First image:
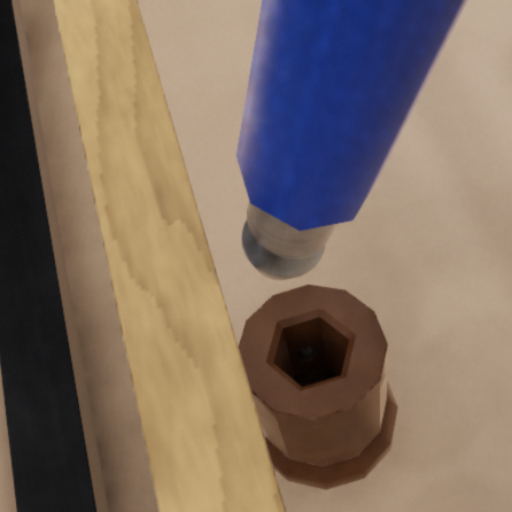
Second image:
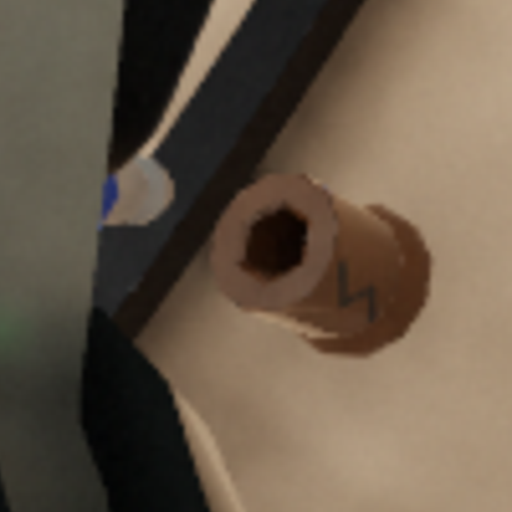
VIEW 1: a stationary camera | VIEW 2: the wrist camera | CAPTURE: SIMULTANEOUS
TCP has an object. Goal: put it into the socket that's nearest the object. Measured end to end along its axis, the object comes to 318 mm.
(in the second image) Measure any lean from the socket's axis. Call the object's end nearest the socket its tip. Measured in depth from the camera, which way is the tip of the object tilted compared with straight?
Away from the camera
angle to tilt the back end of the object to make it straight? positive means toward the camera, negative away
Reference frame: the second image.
-8°
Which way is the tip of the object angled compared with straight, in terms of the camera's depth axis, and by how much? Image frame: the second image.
Away from the camera, 8°
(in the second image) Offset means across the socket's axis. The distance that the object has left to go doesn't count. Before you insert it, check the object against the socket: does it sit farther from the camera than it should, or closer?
Farther
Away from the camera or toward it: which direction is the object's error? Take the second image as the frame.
Away from the camera.
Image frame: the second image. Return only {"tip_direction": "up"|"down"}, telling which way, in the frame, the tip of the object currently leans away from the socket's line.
{"tip_direction": "up"}
